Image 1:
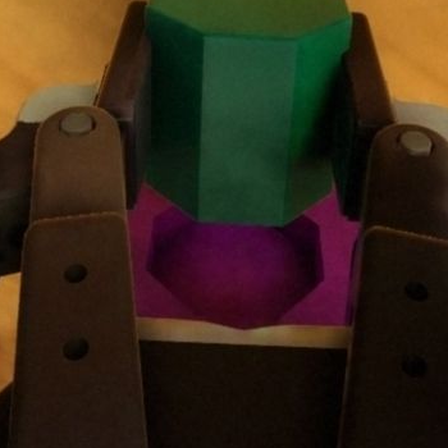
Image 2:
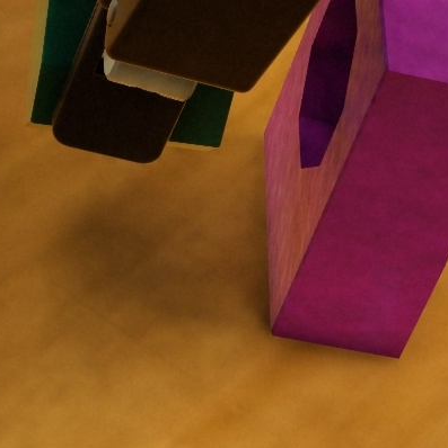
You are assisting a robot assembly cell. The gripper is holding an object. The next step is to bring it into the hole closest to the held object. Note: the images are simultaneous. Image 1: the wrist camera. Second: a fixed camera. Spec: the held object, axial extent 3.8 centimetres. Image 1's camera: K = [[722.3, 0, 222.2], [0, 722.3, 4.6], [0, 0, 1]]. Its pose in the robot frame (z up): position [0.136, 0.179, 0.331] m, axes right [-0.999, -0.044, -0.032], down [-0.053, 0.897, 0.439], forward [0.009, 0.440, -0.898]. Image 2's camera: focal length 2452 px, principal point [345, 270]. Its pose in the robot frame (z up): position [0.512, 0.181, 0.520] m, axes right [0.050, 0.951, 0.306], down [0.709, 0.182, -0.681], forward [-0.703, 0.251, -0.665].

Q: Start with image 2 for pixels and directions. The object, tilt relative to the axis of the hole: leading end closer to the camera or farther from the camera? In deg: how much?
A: closer, 3°
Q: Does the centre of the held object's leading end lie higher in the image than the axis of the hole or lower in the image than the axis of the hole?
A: lower
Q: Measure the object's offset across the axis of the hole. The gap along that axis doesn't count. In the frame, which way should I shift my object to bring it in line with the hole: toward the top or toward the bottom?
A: top
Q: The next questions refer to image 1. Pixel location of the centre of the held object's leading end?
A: [240, 167]
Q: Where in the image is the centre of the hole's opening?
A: [237, 246]
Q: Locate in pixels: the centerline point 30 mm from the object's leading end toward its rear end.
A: [248, 34]
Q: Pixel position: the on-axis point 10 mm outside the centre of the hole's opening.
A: [239, 211]
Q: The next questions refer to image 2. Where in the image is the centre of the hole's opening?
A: [326, 76]
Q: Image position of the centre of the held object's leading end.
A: [225, 58]
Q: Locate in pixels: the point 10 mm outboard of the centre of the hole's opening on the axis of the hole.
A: [280, 66]
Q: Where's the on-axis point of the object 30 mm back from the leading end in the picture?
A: [78, 37]
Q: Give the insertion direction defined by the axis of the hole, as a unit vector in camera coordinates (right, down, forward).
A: [0.95, 0.18, 0.25]
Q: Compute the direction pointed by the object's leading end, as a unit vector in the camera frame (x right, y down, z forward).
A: [0.97, 0.12, 0.20]
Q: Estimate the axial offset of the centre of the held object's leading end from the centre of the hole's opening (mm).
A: 21.3 mm
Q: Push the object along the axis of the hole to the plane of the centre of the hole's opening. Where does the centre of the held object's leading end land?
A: [326, 79]
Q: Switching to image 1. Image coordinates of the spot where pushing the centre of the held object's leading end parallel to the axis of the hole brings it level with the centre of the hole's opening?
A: [234, 244]
